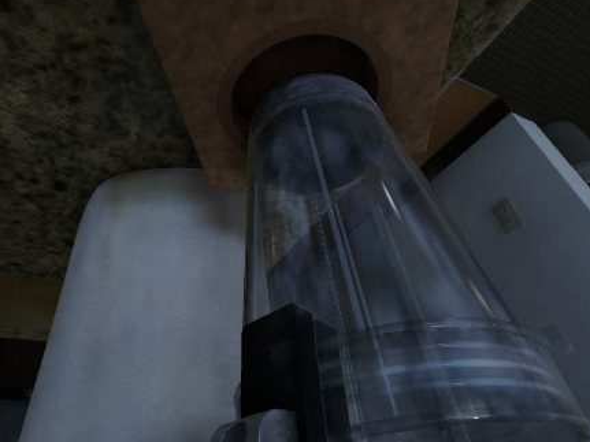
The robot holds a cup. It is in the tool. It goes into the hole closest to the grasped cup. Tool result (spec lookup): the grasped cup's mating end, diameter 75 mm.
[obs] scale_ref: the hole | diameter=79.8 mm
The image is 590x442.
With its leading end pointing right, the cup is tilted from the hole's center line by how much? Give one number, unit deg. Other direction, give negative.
0.2
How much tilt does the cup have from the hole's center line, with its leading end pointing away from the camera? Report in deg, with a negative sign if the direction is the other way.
2.9
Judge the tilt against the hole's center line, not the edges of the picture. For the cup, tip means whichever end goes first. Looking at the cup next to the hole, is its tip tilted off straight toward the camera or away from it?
Its tip is tilted off away from the camera.
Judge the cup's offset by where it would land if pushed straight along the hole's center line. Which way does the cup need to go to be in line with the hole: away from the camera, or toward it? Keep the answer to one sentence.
It needs to go toward the camera.
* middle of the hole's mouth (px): (304, 103)
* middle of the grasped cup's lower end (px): (311, 126)
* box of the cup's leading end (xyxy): [250, 72, 372, 170]
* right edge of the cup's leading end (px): (372, 108)
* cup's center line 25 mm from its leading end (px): (319, 156)
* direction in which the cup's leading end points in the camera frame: [-0.07, -0.71, 0.70]
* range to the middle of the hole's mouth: 22.4 cm
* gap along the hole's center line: 1.7 mm
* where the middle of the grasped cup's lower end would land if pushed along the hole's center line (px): (310, 124)
